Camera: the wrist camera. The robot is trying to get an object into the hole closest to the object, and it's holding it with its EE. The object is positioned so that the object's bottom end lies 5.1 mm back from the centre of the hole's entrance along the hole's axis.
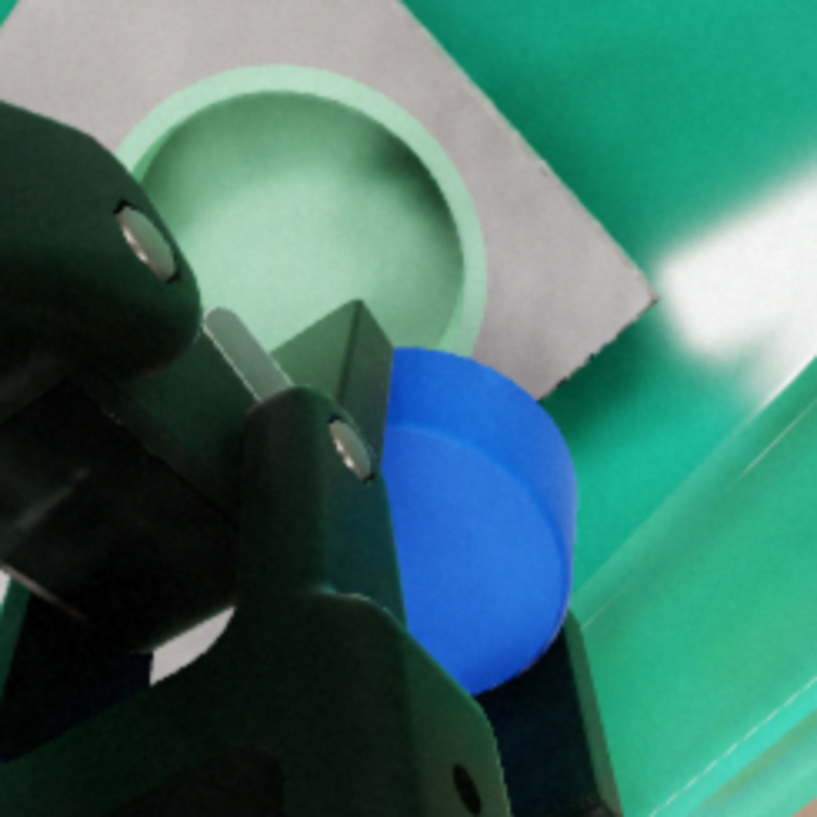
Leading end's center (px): (415, 495)
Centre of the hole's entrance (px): (283, 287)
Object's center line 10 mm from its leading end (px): (401, 541)
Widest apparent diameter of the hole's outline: 369 px
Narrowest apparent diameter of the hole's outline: 351 px
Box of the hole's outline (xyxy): [105, 91, 465, 452]
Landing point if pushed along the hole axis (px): (416, 477)
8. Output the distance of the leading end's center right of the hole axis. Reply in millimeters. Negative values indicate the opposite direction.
19.7
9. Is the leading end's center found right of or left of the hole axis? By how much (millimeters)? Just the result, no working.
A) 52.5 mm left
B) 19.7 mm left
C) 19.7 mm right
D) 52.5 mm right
C
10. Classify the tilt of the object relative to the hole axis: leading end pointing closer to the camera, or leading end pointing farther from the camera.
Closer
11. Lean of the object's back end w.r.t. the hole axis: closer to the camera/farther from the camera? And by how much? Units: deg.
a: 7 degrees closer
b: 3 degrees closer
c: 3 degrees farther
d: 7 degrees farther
d
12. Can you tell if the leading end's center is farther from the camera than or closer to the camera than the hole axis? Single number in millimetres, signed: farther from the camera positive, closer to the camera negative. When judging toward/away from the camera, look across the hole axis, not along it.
20.3
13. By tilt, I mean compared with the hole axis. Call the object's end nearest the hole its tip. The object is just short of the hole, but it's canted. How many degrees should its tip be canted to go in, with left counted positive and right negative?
+7°
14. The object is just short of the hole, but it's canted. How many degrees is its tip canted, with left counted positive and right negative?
-7°
